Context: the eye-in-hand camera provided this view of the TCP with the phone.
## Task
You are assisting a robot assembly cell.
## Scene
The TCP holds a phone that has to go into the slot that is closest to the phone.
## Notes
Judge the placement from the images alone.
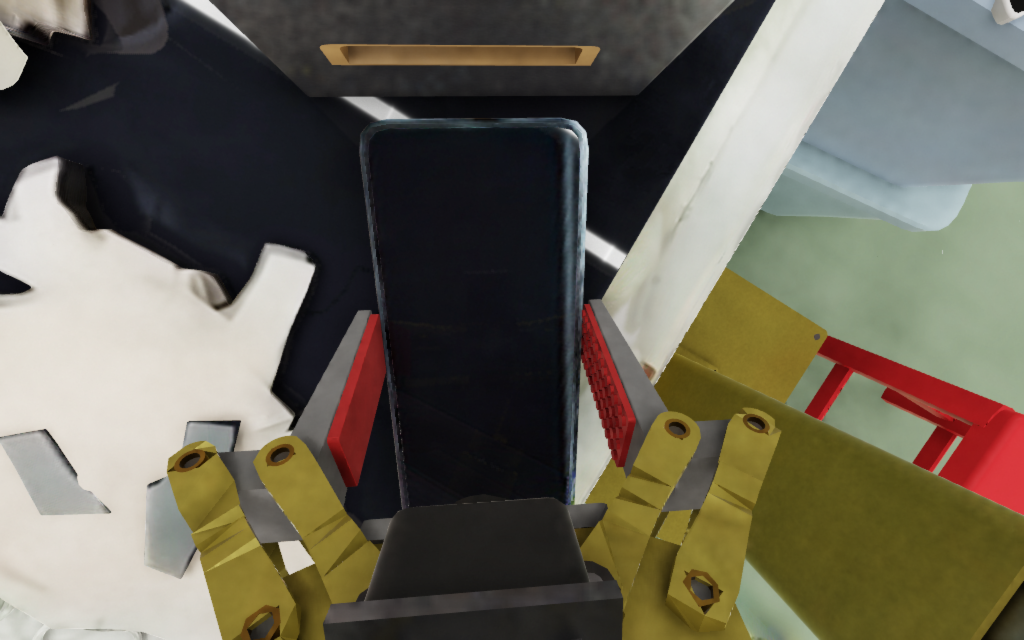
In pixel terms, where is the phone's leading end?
[474, 120]
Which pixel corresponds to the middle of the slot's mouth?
[464, 55]
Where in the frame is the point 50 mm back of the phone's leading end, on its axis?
[480, 267]
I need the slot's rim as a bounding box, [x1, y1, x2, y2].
[337, 45, 584, 64]
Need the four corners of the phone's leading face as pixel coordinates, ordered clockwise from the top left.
[366, 118], [577, 114], [571, 122], [375, 125]
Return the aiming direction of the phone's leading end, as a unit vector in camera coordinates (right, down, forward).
[-0.03, -0.97, -0.24]
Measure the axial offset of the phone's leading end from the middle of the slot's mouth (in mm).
20 mm
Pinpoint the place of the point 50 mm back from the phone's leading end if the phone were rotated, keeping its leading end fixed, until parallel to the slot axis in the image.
[481, 268]
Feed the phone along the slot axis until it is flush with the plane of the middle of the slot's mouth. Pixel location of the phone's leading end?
[470, 55]
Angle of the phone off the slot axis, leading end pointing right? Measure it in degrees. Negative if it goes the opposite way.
0.3
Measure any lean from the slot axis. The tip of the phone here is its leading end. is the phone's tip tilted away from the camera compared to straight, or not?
no
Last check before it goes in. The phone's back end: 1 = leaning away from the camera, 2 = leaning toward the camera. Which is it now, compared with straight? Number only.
1
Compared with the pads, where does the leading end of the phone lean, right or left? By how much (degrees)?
Right, 0.4 deg
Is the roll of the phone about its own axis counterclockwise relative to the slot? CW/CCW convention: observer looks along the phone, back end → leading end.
Yes
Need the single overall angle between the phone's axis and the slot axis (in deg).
5.1 deg
